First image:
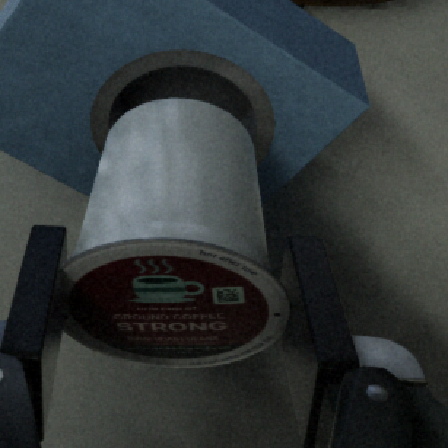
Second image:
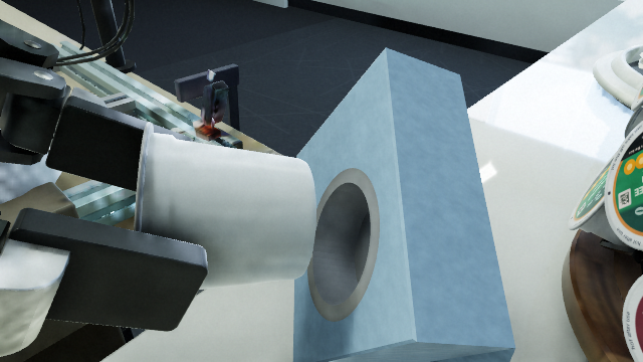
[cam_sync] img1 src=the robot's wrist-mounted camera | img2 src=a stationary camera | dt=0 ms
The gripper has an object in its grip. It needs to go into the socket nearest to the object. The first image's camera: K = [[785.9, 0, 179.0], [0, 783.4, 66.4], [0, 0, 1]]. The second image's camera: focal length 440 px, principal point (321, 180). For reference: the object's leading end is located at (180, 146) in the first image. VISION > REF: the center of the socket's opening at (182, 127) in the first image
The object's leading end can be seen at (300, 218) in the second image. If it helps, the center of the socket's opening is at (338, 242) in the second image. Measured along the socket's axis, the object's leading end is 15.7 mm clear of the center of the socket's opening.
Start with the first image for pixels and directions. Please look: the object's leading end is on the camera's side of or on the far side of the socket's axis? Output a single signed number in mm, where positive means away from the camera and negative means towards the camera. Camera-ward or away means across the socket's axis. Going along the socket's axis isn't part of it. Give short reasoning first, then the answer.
The first image: leading end at (180, 146), socket at (182, 127)
The second image: leading end at (300, 218), socket at (338, 242)
Let g be the gap along the axis, d the offset away from the first image's camera, and s the offset to the right in the first image
s ≈ -0.2 mm
In the first image it looks 4.7 mm out along the axis: 0.62 g + 0.78 d = 4.7
In the second image it looks 12.5 mm out along the axis: 0.9 g + 0.26 d - 0.36 s = 12.5
Solving: g = 15.7 mm, d = -6.4 mm
=> -6.4

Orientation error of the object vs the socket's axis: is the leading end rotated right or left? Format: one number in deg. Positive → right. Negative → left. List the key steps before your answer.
Leading end at (180, 146)
30 mm back along its center line: (171, 251)
If it were straight, that would be at (173, 236)
The difference has a component of 0.2 px left
At about 4.63 px/mm, that's 0.2 / 4.63 = 0.0 mm
Its tail end leans asin(0.0 / 30) = 0° that way
=> 0

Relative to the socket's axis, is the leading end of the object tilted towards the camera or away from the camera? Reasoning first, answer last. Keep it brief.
Leading end at (180, 146)
30 mm back along its center line: (171, 251)
If it were straight, that would be at (173, 236)
The difference has a component of 16.2 px away from the camera
At about 3.24 px/mm, that's 16.2 / 3.24 = 5.0 mm
Its tail end leans asin(5.0 / 30) = 10° that way, so its leading end points towards the camera
=> towards
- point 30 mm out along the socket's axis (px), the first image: (176, 206)
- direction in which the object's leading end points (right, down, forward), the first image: [0.06, -0.69, 0.72]
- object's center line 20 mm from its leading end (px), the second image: (233, 216)
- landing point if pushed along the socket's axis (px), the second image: (345, 226)
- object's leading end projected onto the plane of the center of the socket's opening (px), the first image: (182, 108)

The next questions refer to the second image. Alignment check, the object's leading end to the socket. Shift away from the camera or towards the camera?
away
